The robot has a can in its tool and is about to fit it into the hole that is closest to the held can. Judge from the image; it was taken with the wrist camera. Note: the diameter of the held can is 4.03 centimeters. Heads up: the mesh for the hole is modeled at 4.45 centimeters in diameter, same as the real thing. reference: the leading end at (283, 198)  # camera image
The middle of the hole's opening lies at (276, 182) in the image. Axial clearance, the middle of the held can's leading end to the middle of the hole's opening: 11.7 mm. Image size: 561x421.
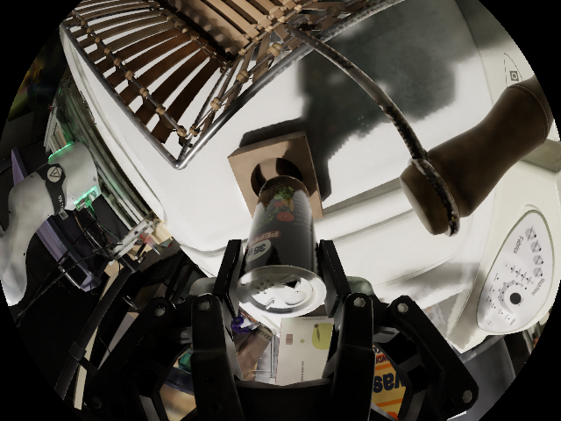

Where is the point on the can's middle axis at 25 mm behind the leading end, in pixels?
(283, 215)
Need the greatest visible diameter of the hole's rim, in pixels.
53
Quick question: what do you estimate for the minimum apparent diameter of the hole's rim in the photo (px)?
47
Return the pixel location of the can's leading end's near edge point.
(289, 175)
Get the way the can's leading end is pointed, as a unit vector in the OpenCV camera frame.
[0.03, -0.51, 0.86]
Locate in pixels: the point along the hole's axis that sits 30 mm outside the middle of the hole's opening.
(271, 200)
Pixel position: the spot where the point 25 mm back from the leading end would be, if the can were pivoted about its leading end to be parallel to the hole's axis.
(280, 216)
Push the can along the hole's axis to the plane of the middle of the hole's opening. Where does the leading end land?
(285, 191)
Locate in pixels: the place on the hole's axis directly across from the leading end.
(274, 188)
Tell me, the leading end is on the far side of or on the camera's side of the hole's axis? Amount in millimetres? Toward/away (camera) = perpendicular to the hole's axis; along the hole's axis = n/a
7 mm to the far side
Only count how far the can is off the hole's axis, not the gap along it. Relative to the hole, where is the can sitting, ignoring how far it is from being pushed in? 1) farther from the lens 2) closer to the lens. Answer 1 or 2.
1
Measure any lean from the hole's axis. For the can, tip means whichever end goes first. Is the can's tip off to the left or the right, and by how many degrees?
The left, 4.2°
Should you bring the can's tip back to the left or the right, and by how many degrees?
The right, 4.2°
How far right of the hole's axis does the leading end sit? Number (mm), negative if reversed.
+9
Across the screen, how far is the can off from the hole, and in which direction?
9 mm to the right
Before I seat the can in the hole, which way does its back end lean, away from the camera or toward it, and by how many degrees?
Toward the camera, by 2.7 degrees.
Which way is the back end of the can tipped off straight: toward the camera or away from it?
The back end is tipped toward the camera.
